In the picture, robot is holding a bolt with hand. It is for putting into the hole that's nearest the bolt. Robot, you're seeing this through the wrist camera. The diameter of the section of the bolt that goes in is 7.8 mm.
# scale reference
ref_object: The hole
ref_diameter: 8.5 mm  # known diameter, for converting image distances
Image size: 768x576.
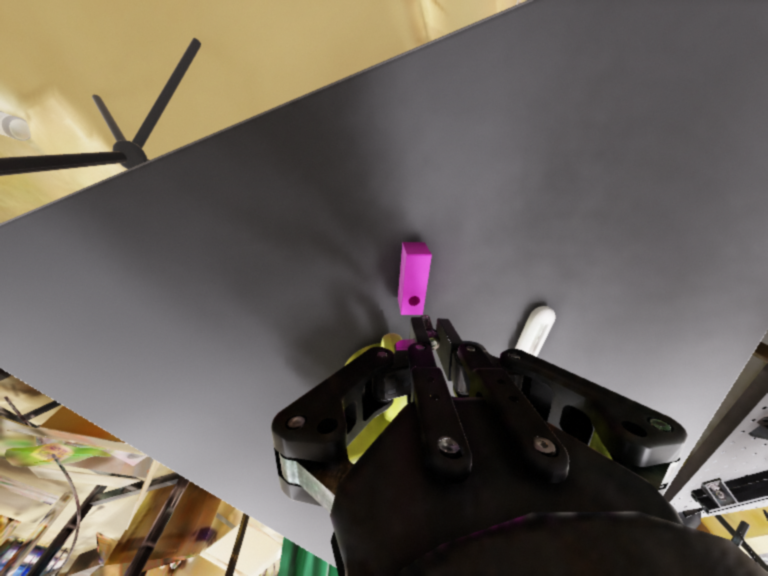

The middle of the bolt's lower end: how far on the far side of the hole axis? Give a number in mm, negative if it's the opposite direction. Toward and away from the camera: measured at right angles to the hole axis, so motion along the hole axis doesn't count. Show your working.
Leading end at [424, 319], hole at [414, 301]
Gap along the axis ≈ 11.8 mm
Pushed straight in, it lands at [421, 309]
Its miss has a component of 10.0 px away from the camera
Scale that way ≈ 1.1 px/mm
Offset = 10.0 / 1.1 = 9.1 mm
=> 9.1
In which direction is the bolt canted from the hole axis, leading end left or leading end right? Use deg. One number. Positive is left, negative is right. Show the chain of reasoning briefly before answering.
Leading end at [424, 319]
20 mm back along its center line: [429, 339]
If it were straight, that would be at [430, 338]
The difference has a component of 0.9 px left
At about 1.59 px/mm, that's 0.9 / 1.59 = 0.6 mm
Its back end leans asin(0.6 / 20) = 2° that way, so its leading end points right
=> -2
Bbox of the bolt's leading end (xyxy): [418, 314, 430, 323]
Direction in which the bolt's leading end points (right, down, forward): [-0.04, -0.53, 0.85]
